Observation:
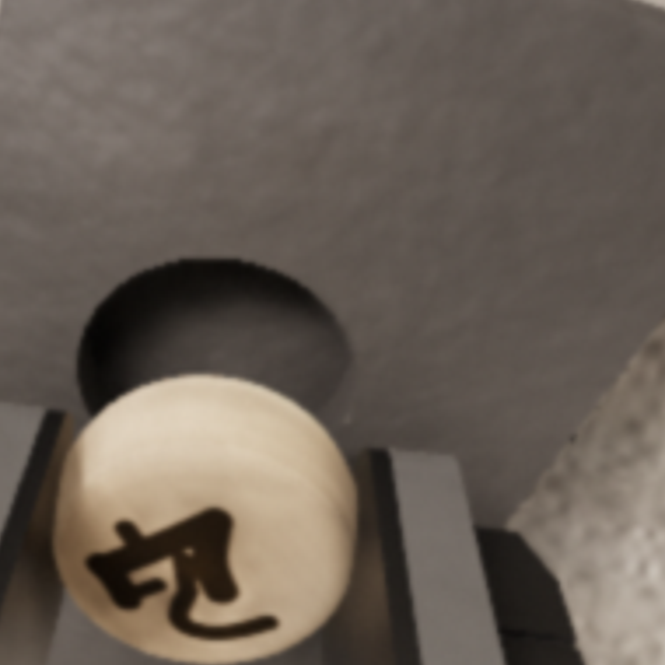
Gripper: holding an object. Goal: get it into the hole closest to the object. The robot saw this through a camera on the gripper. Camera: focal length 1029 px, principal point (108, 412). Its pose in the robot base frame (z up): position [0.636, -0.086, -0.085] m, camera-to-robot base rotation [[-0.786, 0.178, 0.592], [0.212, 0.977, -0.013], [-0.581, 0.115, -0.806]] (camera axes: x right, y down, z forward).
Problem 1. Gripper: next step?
Move the object 0.6 mm to the left and 2.6 mm nearer to the camera. Then guide it straight in.
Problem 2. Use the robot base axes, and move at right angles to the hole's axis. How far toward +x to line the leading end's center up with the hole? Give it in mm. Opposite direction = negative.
-0.9
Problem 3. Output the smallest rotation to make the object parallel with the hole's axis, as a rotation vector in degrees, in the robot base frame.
[0, 1, -1]
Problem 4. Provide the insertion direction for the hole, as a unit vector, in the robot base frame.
[0.24, -0.56, -0.79]
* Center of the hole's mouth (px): (212, 380)
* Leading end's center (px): (207, 481)
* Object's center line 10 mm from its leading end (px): (200, 561)
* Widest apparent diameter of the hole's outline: 278 px
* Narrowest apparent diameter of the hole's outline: 226 px
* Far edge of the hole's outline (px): (200, 484)
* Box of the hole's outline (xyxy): [77, 258, 354, 485]
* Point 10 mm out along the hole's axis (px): (204, 446)
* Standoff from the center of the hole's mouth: 11.5 mm
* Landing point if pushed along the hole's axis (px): (216, 403)
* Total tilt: 2 deg
